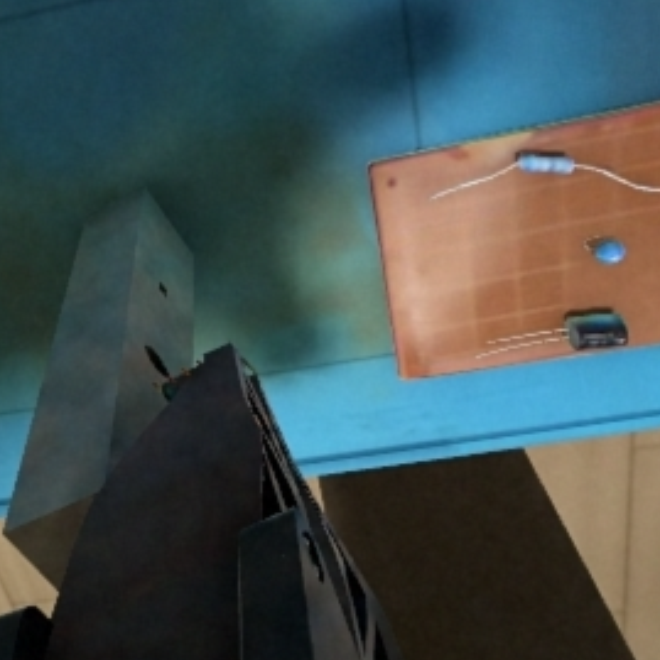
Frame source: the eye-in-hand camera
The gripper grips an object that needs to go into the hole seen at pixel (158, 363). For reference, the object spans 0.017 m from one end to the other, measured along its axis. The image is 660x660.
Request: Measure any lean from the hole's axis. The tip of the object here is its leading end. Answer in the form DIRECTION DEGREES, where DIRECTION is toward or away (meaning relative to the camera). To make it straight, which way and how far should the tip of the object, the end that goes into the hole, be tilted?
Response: away 8

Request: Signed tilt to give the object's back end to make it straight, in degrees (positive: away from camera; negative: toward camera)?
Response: -8°

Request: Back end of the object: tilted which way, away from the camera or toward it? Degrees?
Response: Away from the camera, 8°

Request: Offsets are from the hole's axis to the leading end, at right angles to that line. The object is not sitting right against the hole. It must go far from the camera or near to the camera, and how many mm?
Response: Far from the camera, by 6.7 mm.

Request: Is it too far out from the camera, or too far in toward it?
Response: Too far in toward the camera, 6.7 mm.

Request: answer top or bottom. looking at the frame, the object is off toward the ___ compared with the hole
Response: bottom

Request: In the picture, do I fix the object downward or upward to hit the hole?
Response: Fix it upward in the picture.
